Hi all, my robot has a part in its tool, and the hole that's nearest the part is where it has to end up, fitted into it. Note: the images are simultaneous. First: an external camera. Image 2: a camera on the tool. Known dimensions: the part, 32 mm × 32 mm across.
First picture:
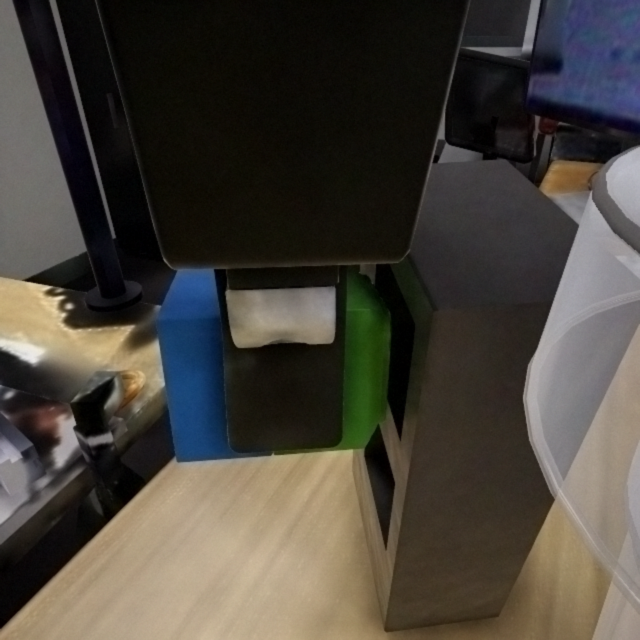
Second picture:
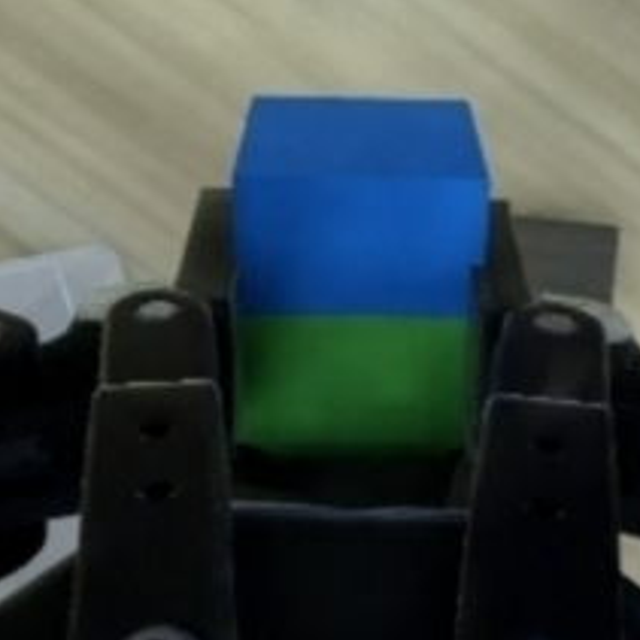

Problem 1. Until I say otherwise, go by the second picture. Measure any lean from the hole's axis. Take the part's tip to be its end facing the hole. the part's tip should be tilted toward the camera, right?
yes
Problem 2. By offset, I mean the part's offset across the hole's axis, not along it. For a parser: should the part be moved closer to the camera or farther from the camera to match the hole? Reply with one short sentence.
It should be moved closer to the camera.
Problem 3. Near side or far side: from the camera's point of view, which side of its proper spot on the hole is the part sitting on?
Far side
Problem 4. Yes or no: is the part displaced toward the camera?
No
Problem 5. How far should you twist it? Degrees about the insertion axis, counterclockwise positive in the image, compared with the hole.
-14
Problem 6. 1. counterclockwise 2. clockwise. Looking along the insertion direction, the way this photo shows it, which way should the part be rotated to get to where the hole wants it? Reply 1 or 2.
2
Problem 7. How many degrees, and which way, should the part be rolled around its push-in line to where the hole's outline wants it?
14° clockwise.
